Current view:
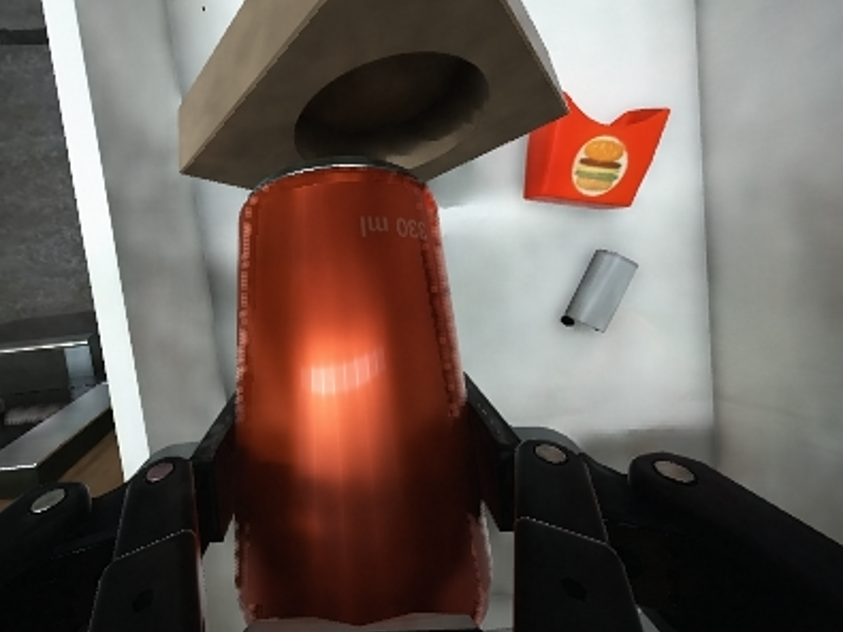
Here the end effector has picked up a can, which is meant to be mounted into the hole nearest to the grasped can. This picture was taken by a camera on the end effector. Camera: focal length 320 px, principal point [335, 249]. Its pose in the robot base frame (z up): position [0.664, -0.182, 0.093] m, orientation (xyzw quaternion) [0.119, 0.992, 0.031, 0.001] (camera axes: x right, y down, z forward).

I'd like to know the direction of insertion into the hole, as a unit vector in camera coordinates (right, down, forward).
[-0.13, -0.96, 0.25]
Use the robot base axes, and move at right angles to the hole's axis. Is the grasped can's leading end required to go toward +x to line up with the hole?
No
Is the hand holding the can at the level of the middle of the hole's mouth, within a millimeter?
No
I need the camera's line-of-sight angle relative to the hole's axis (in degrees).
57 degrees
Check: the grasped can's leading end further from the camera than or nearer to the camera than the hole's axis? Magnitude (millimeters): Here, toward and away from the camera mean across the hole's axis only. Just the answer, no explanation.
Further, 1.8 mm
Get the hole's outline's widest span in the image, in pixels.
203 px
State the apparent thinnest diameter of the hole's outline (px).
114 px
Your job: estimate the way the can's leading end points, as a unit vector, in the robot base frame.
[-0.16, -0.94, -0.31]
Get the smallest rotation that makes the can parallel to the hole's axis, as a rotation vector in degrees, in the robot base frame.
[0, -1, 3]
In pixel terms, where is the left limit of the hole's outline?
[297, 151]
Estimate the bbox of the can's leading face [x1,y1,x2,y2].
[256, 152, 414, 220]
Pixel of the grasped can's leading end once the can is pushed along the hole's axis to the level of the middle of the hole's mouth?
[329, 147]
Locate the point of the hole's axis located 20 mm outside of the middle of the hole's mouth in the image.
[398, 183]
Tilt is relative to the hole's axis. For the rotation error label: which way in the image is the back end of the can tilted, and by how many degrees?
Left, 4°
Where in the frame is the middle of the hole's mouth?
[388, 132]
